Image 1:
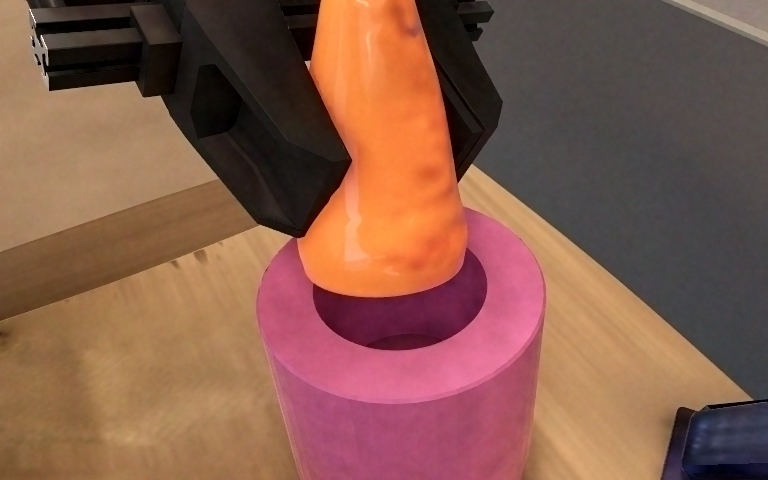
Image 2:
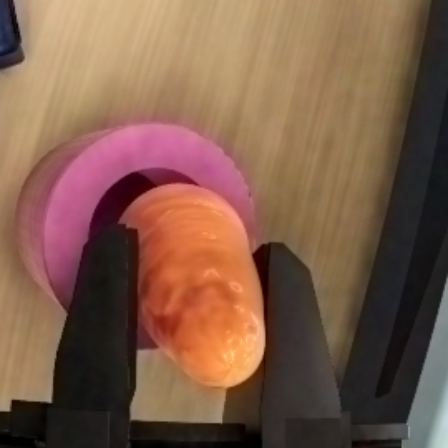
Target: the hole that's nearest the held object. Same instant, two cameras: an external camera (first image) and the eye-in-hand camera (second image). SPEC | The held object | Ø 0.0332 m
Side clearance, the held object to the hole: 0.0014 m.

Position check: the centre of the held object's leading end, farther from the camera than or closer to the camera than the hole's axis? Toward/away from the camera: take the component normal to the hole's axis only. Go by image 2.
Farther
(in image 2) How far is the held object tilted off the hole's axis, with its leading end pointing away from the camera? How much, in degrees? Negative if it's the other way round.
8
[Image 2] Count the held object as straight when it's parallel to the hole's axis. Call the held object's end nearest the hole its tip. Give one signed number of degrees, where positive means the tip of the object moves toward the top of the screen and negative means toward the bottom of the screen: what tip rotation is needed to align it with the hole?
-17
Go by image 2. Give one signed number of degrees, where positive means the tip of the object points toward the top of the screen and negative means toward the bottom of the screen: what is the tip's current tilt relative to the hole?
17
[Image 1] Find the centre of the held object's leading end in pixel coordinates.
(384, 267)
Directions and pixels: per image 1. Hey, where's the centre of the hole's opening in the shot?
(399, 283)
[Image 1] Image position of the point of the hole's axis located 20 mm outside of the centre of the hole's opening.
(393, 206)
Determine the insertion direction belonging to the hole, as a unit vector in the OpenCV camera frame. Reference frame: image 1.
[0.07, 0.76, 0.64]
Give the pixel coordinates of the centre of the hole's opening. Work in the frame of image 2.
(156, 238)
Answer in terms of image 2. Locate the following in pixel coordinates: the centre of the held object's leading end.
(175, 243)
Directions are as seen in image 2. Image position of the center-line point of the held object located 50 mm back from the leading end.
(219, 342)
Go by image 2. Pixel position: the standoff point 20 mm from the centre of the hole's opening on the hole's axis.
(187, 247)
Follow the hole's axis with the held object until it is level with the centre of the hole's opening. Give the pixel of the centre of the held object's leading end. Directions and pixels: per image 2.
(166, 240)
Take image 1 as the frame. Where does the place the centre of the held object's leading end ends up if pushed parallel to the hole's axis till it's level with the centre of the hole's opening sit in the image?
(386, 289)
